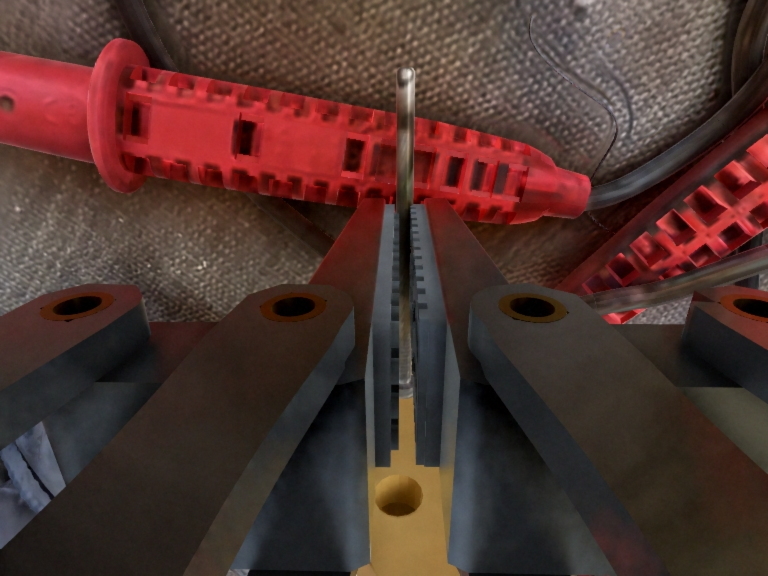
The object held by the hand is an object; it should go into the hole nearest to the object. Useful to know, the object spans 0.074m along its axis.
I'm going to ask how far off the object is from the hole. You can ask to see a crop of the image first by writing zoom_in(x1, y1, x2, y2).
zoom_in(260, 260, 570, 570)
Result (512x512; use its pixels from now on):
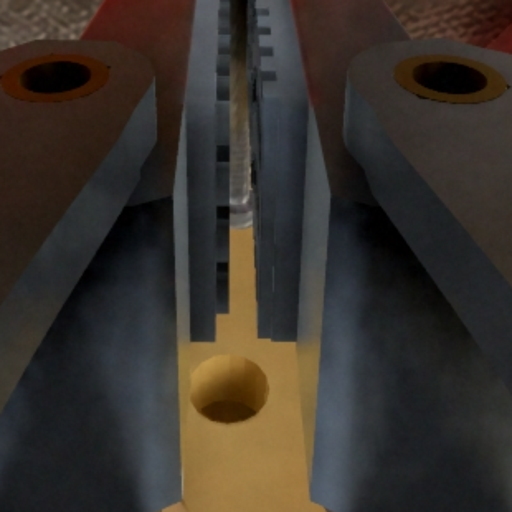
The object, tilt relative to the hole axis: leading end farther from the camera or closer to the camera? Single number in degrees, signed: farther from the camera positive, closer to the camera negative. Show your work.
Leading end at (236, 221)
30 mm back along its center line: (238, 35)
If it were straight, that would be at (243, 47)
The difference has a component of 13.8 px farther from the camera
At about 3.64 px/mm, that's 13.8 / 3.64 = 3.8 mm
Its tail end leans asin(3.8 / 30) = 7° that way, so its leading end points closer to the camera
Final answer: -7
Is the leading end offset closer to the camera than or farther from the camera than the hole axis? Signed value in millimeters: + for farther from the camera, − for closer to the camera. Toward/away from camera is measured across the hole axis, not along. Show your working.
Leading end at (236, 221), hole at (228, 388)
Gap along the axis ≈ 27.1 mm
Pushed straight in, it lands at (232, 344)
Its miss has a component of 43.6 px farther from the camera
Scale that way ≈ 5.19 px/mm
Offset = 43.6 / 5.19 = 8.4 mm
Final answer: 8.4
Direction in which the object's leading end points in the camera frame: [0.01, 0.93, 0.38]
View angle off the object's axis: 55°
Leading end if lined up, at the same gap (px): (233, 261)
